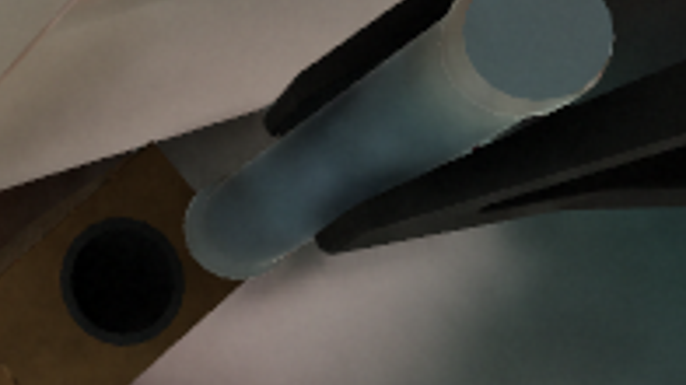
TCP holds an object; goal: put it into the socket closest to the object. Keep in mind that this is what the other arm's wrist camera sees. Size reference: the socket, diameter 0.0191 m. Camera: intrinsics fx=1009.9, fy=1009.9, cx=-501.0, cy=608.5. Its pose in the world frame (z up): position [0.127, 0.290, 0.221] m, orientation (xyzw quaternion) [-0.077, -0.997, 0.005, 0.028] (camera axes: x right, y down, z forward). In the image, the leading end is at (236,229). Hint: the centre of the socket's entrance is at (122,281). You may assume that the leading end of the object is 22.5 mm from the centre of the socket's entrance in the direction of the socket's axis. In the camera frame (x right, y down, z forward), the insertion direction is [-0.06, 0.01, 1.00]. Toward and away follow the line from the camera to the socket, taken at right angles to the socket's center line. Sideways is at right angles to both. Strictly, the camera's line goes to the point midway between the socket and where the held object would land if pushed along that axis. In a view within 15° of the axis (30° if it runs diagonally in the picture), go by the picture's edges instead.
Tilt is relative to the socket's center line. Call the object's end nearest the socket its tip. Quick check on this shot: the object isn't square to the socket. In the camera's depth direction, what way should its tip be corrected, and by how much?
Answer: Toward the camera, 5°

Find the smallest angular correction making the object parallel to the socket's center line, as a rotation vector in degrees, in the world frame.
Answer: [-3, -7, 0]

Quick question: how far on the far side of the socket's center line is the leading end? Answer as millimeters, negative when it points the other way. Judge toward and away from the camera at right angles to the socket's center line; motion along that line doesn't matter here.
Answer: 3

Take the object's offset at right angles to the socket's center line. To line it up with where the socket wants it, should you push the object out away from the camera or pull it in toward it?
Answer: Pull in

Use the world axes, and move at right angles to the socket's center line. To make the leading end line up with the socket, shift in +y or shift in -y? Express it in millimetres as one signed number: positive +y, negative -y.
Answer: 0

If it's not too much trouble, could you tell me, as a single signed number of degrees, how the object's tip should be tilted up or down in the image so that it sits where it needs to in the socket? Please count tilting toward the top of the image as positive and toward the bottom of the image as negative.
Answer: +5°

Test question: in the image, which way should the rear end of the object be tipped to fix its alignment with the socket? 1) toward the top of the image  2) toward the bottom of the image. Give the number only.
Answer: 2

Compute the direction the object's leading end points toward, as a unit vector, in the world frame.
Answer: [-0.12, 0.06, -0.99]

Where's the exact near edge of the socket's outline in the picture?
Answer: (76,304)

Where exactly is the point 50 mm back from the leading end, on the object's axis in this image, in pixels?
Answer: (535,33)

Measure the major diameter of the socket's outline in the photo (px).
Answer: 106 px

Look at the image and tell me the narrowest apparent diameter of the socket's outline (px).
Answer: 101 px

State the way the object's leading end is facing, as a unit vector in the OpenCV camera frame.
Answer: [0.07, 0.05, 1.00]

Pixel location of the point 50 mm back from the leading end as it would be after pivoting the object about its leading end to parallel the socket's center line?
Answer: (594,51)

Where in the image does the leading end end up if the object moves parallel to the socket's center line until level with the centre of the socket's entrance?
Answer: (138,277)
